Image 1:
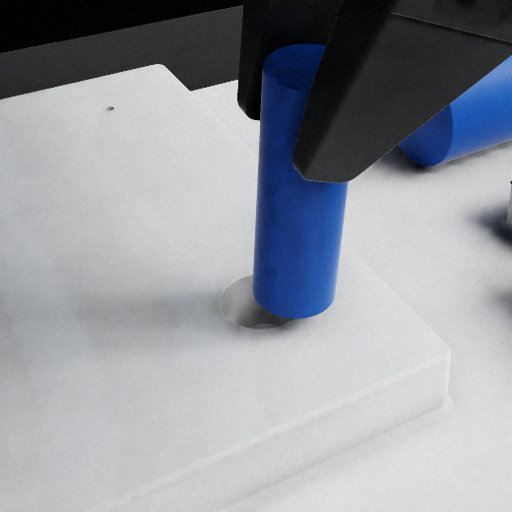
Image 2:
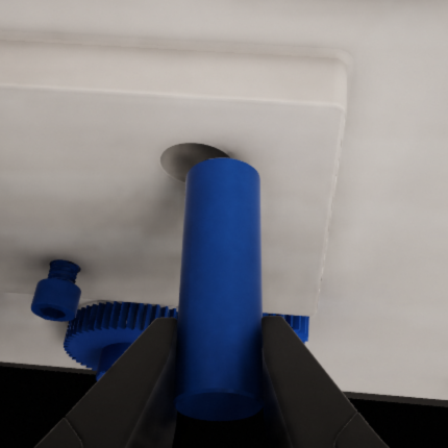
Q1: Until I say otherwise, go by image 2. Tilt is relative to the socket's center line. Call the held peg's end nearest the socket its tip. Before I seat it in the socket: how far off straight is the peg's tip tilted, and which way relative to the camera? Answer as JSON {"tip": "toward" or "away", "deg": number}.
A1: {"tip": "away", "deg": 3}
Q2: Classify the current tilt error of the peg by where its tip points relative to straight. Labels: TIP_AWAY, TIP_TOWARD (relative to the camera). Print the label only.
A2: TIP_AWAY
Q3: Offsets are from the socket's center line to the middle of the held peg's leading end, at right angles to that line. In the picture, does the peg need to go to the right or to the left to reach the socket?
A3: It needs to go to the left.
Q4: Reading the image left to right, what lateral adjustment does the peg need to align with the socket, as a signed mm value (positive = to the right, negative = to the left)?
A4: -6.1 mm
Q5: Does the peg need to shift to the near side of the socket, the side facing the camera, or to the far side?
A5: far
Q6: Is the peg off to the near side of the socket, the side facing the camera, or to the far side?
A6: near
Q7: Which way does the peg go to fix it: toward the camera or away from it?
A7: Away from the camera, 4.6 mm.
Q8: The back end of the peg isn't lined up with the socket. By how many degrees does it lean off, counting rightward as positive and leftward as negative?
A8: +5°
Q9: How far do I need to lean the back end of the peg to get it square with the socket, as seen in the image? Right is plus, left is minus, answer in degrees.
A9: -5°
